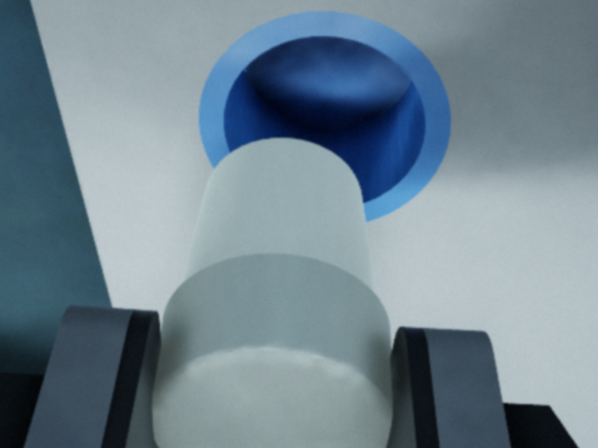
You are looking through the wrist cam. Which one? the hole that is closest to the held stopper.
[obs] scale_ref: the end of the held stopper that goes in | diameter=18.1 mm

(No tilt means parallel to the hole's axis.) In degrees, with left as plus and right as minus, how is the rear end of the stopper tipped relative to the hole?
-2°
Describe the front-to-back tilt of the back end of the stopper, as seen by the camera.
Leaning away from the camera
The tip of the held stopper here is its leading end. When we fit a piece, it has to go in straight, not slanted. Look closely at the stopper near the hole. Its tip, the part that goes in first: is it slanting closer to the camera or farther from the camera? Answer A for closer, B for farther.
A
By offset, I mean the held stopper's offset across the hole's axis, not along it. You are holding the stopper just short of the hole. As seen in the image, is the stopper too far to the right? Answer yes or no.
No
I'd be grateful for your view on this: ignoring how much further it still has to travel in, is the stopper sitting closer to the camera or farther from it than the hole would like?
farther
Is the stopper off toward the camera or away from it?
away
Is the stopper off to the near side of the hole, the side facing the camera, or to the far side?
far
